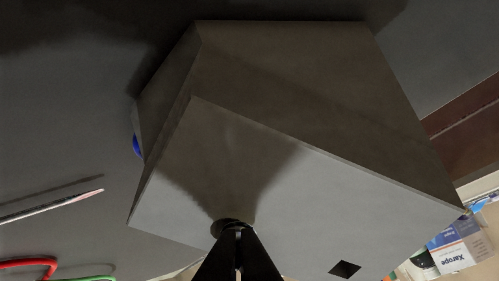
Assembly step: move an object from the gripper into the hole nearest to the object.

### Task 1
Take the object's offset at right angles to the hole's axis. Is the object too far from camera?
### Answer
No
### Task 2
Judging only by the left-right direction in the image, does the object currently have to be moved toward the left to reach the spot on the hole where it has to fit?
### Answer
Yes
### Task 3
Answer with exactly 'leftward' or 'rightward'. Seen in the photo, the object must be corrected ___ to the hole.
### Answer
leftward
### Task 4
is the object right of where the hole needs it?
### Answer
yes
